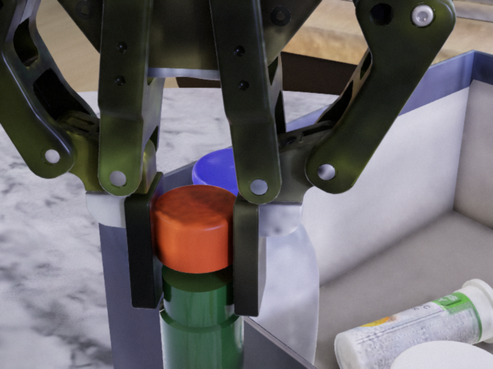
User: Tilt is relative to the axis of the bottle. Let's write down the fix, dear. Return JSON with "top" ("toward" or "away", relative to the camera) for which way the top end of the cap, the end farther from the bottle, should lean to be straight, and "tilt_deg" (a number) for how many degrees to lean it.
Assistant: {"top": "toward", "tilt_deg": 2}
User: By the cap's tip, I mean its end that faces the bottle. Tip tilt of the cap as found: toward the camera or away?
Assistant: As found, the tip is tilted 2° toward the camera.
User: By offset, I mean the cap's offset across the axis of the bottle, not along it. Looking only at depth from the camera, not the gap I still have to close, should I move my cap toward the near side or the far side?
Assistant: Toward the near side.
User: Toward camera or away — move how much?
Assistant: 2 mm toward the camera.
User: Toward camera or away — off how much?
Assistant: 2 mm away from the camera.
